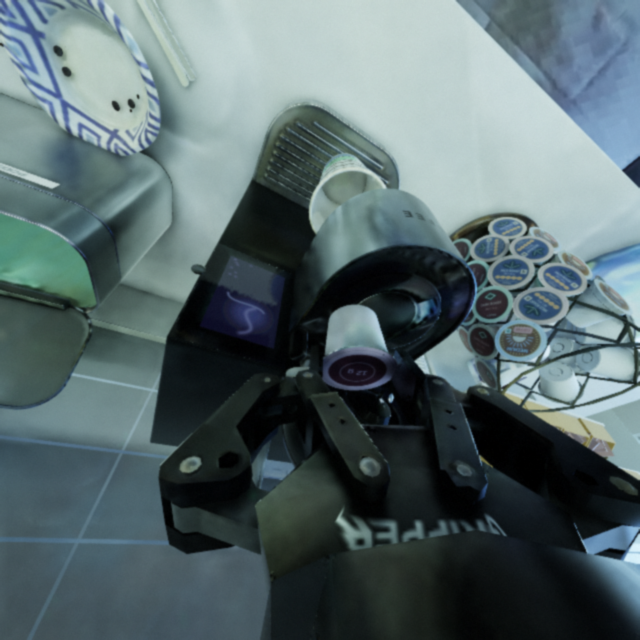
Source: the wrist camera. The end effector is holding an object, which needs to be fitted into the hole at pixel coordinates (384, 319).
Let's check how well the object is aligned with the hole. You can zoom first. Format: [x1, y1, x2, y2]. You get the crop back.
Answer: [220, 230, 470, 480]
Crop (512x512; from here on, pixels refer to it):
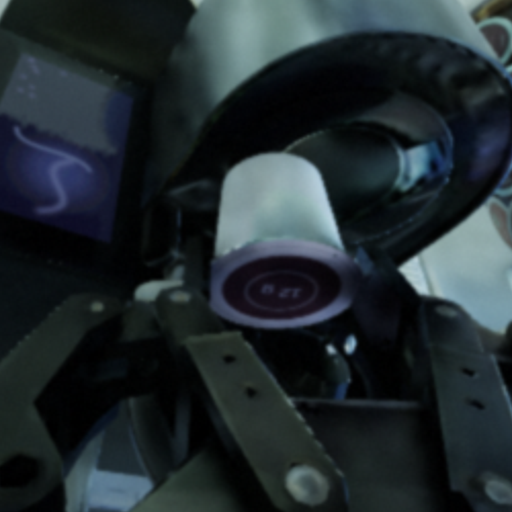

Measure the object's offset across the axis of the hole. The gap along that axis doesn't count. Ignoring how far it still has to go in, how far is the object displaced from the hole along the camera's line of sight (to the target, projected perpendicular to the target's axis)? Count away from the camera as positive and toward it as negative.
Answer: -8.2 mm

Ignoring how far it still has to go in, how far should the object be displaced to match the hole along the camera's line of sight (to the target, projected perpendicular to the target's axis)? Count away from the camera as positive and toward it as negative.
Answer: +8.2 mm
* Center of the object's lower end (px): (271,187)
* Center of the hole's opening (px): (336,182)
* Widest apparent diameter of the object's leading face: 100 px
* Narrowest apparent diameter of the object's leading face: 68 px
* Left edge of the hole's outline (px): (266,195)
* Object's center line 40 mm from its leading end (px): (280,278)
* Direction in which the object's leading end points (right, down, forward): [0.02, -0.72, 0.69]
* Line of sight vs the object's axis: 47°
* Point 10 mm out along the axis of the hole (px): (341,202)
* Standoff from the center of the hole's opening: 4.2 mm
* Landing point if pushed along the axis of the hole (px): (270,179)
